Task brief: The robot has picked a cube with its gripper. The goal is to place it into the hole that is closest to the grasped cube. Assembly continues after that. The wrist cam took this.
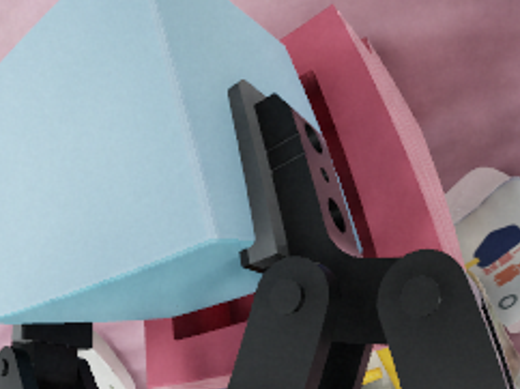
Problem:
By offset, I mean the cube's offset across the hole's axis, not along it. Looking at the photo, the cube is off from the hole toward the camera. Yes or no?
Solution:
No
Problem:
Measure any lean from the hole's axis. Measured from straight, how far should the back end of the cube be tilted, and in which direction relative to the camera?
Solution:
8°, away from the camera
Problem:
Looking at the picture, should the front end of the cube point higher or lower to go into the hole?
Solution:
lower
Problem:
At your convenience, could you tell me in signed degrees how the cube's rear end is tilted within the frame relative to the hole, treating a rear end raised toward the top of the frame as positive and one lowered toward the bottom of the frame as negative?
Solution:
-7°
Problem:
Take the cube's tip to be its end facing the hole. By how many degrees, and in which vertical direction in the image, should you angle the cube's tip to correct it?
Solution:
7° down
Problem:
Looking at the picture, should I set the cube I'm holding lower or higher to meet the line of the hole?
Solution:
lower
